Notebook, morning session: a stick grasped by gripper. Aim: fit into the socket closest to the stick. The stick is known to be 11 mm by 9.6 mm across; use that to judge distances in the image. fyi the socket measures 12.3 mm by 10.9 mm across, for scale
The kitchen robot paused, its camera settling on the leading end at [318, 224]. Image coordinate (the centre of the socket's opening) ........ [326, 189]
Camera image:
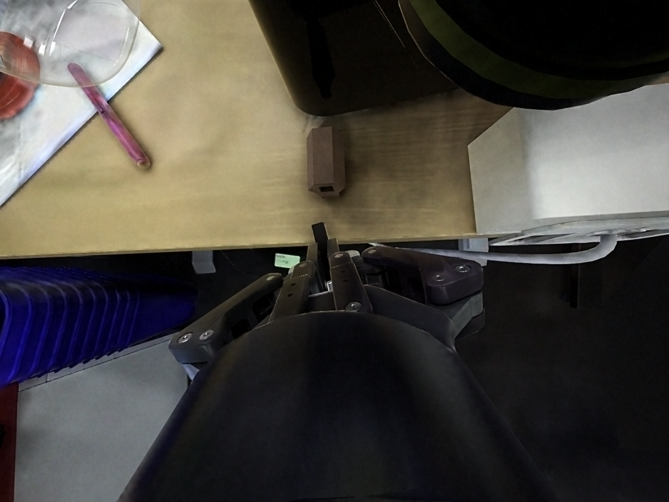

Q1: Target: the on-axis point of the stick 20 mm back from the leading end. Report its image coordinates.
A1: [324, 250]
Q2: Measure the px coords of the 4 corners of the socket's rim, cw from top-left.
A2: [318, 187], [332, 185], [334, 191], [321, 192]
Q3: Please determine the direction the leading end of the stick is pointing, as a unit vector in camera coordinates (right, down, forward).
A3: [-0.25, -0.95, 0.16]
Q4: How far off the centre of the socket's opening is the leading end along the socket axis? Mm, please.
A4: 29.6 mm
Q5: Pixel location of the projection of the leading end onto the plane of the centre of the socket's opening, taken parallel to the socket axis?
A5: [317, 186]
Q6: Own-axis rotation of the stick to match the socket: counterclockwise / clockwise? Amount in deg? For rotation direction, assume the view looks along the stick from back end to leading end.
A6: Can't tell exactly from this view: somewhere between 17.0° clockwise and 15.0° counterclockwise. I'd look again from closer, or from another side.
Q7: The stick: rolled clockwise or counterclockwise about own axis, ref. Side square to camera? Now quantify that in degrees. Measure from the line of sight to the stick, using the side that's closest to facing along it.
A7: Can't tell exactly from this view: somewhere between 7.0° clockwise and 25.0° counterclockwise. I'd look again from closer, or from another side.
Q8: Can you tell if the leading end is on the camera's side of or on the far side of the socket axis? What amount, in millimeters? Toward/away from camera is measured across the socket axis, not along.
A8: Hard to tell from this view: probably between 9.0 mm to the camera's side and 2.0 mm to the far side. A closer look or another angle would help.
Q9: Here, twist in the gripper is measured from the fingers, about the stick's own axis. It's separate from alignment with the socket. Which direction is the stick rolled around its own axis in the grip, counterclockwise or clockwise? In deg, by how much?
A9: Hard to tell from this view: probably between 14.0° clockwise and 18.0° counterclockwise. I'd look again from closer, or from another side.
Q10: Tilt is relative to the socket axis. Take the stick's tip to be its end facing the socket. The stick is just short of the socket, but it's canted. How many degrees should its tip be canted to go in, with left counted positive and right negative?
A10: -12.5°
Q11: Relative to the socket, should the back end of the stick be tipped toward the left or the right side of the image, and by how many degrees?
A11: Toward the left side, 12.5 degrees
